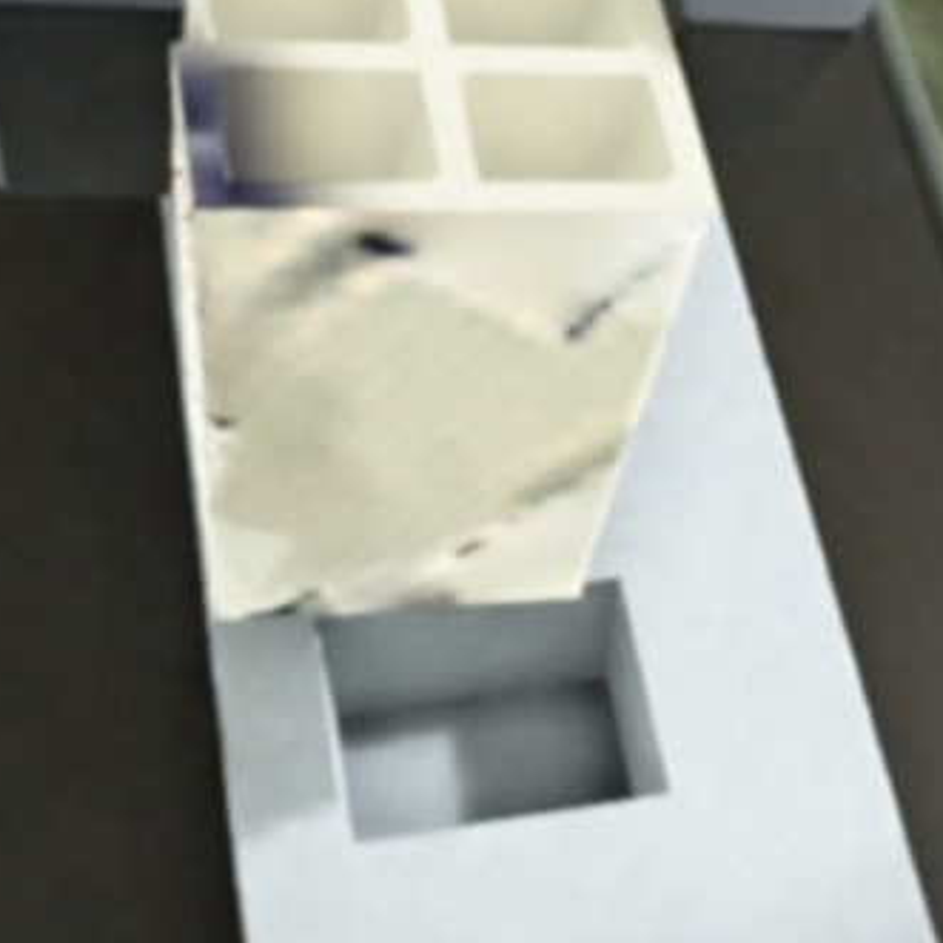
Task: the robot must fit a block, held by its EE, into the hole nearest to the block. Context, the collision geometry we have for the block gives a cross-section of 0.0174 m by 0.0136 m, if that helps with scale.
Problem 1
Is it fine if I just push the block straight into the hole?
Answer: No. Swing the block's top 8° left, pivoting on its lower end. Move the block 4.7 mm right and 4.9 mm towards the camera. Then guide it straight in.
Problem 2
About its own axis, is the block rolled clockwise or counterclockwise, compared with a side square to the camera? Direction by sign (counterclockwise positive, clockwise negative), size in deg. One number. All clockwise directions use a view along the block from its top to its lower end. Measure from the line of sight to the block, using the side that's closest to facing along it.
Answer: 14
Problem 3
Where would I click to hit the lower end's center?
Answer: [383, 487]
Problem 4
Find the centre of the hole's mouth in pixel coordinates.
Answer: [488, 705]
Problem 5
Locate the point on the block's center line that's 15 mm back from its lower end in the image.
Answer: [411, 256]
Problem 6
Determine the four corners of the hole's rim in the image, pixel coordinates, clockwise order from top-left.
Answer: [313, 619], [620, 576], [671, 794], [345, 844]
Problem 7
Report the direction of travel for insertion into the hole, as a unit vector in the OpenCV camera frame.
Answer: [-0.03, 0.38, 0.92]
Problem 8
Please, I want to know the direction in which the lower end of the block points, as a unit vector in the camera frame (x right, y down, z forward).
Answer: [-0.17, 0.39, 0.91]
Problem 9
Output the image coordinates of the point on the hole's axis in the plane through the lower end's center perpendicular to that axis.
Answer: [487, 568]
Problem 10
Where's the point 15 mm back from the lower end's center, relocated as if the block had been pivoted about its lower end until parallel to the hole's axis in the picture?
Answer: [356, 256]
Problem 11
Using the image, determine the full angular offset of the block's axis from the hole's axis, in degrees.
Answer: 8
